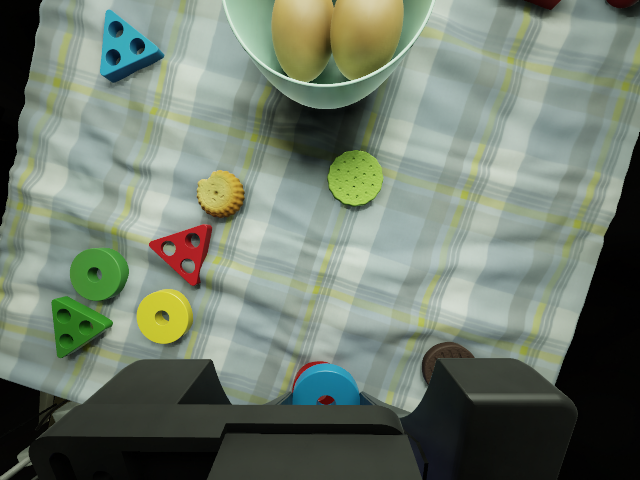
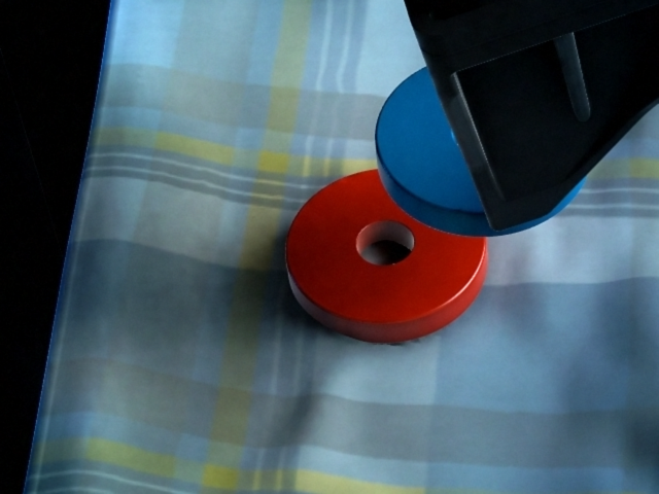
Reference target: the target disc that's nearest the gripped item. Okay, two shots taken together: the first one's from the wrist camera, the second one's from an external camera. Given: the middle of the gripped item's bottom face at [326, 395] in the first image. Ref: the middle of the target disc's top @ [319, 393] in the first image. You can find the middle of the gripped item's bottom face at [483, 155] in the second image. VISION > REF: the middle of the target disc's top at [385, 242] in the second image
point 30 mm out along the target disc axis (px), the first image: [317, 427]
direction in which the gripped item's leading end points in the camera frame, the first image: [0.02, -0.03, 1.00]
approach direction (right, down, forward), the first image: [0.04, -0.04, 1.00]
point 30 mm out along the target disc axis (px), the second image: [374, 152]
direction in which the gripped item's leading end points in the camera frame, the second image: [0.08, 0.62, 0.78]
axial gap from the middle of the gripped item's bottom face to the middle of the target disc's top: 0.029 m
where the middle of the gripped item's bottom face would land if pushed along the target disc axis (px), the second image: [488, 243]
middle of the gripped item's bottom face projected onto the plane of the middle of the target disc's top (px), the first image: [326, 367]
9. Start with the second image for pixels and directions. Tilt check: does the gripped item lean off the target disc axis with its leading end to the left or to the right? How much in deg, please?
1 degree left
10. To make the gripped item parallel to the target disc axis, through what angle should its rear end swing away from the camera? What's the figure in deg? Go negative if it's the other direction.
1
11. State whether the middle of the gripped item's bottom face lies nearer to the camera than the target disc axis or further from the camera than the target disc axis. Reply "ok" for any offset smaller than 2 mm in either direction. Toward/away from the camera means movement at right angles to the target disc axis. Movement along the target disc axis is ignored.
nearer
